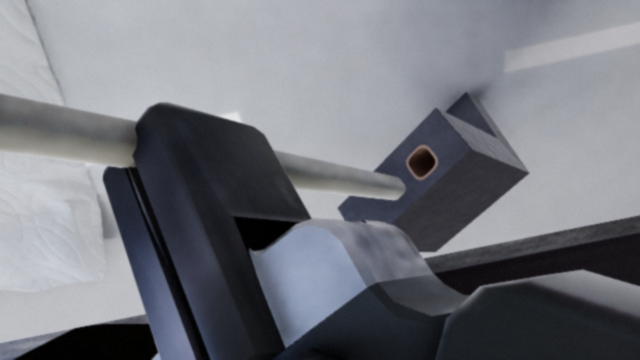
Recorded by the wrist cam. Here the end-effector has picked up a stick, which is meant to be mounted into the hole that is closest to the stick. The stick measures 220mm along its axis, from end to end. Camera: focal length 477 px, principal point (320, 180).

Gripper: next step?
Swing the stick's tail end 6° to the far side, pivoting on its leading end. Shift the stick 9.0 mm toward the top of the picture. Then slide it straight in.
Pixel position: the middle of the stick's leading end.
(396, 188)
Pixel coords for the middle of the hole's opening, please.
(421, 162)
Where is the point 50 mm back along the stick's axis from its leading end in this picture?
(280, 169)
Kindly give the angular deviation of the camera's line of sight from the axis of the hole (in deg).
30°
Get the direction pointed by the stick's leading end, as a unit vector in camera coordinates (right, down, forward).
[0.57, 0.09, 0.81]
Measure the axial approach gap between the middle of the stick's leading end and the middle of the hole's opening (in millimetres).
9.6 mm
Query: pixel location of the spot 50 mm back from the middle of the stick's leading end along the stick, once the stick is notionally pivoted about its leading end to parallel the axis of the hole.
(262, 161)
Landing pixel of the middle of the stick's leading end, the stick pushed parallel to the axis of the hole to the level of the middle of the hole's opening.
(413, 192)
